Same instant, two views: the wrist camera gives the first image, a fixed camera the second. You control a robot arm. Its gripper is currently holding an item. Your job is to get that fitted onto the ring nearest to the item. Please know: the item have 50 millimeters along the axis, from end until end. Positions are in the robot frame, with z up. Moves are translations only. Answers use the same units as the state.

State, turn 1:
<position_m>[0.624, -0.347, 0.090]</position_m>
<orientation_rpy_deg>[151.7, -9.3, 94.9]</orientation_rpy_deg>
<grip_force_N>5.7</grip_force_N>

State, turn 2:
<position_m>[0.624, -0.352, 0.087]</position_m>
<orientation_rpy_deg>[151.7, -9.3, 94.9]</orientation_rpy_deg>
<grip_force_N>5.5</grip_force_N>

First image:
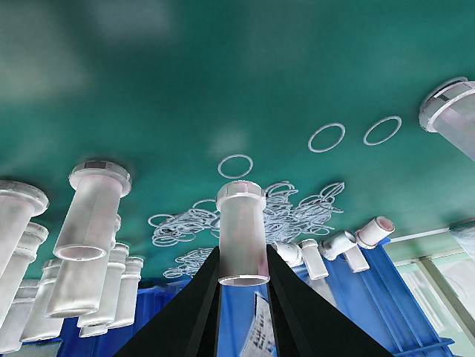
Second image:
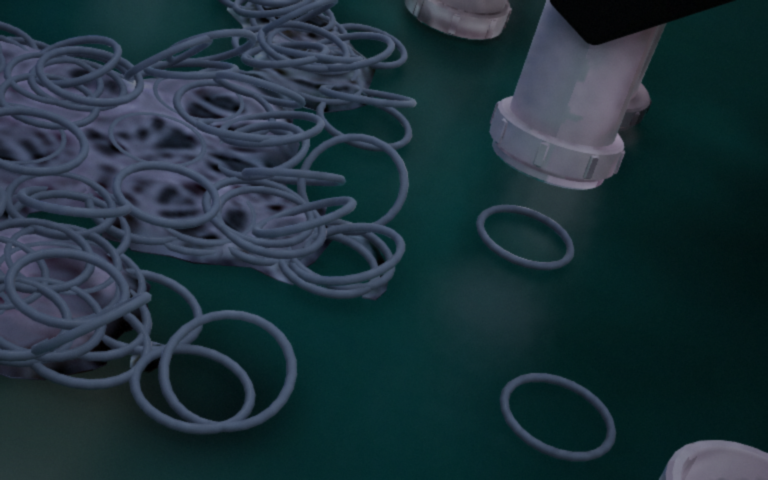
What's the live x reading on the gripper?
0.624 m

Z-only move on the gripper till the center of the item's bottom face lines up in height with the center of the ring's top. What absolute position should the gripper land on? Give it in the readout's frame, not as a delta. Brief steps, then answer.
Now at [0.624, -0.352, 0.087]
Move by [0.000, 0.000, -0.019]
x: 0.624 + 0.000 = 0.624
y: -0.352 + 0.000 = -0.352
z: 0.087 - 0.019 = 0.068
So: [0.624, -0.352, 0.068]

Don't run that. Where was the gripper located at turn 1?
[0.624, -0.347, 0.090]
